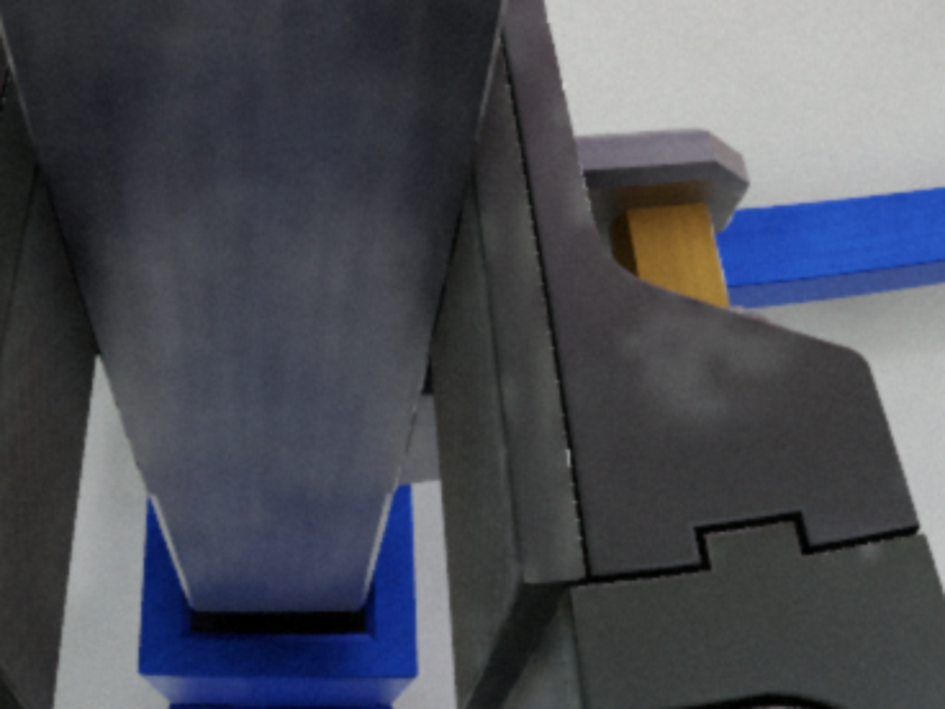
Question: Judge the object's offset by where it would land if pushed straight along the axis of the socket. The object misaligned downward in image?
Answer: No
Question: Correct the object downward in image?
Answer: Yes
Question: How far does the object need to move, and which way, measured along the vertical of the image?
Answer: 2.0 mm toward the bottom
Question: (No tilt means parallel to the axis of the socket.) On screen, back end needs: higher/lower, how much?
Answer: Lower, 2°
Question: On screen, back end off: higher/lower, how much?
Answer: Higher, 2°
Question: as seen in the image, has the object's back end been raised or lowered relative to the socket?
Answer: it's been raised.
